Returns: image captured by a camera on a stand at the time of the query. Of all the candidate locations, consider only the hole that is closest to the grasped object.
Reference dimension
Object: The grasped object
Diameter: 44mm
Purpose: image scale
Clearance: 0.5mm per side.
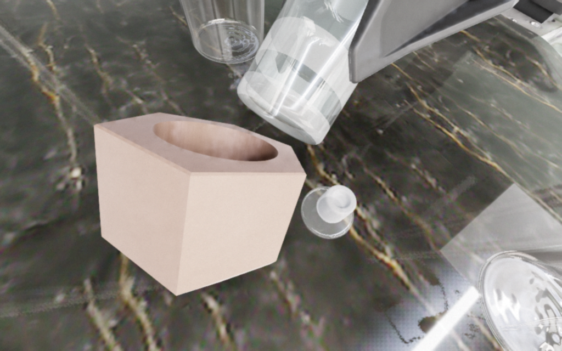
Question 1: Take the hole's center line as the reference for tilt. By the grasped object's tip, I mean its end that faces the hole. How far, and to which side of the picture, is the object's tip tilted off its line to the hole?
17.6° to the left

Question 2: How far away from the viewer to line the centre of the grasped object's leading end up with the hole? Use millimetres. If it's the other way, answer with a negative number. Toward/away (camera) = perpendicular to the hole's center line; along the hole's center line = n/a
-14

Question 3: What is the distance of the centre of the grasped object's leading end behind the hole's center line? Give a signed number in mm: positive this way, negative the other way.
14

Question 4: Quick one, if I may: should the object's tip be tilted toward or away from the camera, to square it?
Away

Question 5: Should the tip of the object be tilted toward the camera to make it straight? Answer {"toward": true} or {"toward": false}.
{"toward": false}

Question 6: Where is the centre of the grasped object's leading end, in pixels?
(277, 122)

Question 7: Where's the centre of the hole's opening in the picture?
(222, 138)

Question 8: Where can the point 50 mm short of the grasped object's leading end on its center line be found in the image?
(336, 23)

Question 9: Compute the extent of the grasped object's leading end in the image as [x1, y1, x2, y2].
[235, 93, 317, 146]

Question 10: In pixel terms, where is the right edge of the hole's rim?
(278, 152)

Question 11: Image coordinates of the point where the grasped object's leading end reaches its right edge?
(314, 146)

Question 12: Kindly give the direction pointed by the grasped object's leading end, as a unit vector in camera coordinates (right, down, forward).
[-0.52, 0.85, 0.07]

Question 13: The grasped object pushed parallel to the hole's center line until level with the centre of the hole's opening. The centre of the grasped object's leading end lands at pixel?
(271, 142)
